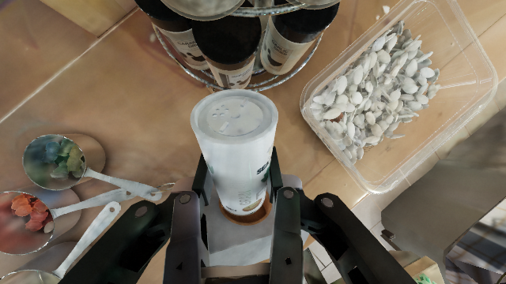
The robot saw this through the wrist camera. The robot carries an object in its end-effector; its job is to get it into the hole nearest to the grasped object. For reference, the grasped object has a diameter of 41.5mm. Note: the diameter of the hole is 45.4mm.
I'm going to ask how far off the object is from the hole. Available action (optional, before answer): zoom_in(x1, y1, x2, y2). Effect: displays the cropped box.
zoom_in(130, 40, 370, 280)
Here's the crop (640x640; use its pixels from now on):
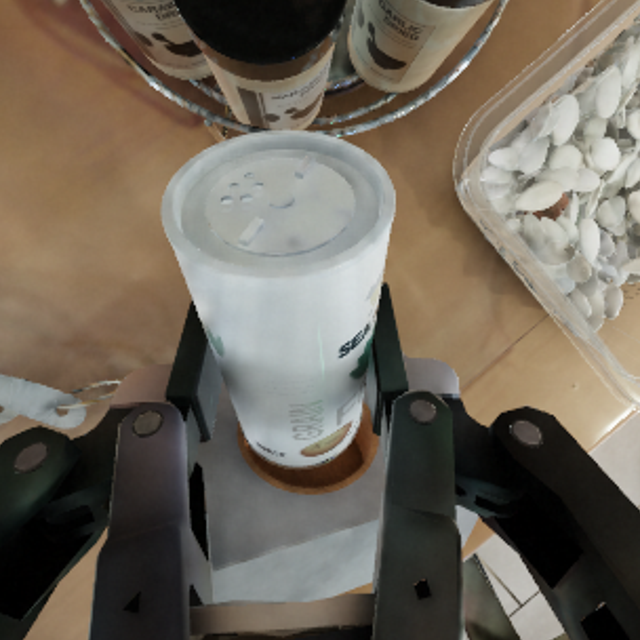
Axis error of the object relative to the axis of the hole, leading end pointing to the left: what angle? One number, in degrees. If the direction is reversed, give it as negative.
-5
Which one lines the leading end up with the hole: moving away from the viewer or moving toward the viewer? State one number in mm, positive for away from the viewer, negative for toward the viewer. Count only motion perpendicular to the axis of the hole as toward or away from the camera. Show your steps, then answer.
Leading end at (300, 405), hole at (308, 427)
Gap along the axis ≈ 11.5 mm
Pushed straight in, it lands at (298, 428)
Its miss has a component of 2.3 px toward the viewer
Scale that way ≈ 2.34 px/mm
Offset = 2.3 / 2.34 = 1.0 mm
Answer: 1.0
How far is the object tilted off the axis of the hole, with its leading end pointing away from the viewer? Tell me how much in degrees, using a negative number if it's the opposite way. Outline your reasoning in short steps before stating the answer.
If it were straight, the object would be seen about 42° from end-on
It's seen about 24° from end-on
Its back end leans 42 - 24 = 18° toward the viewer, so its leading end points away from the viewer
Answer: 18
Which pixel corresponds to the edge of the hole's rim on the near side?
(302, 487)
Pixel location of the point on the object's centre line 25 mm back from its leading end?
(297, 369)
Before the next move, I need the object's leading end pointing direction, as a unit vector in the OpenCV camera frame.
[-0.01, 0.66, 0.75]
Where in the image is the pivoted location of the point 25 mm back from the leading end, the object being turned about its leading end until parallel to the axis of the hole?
(307, 348)
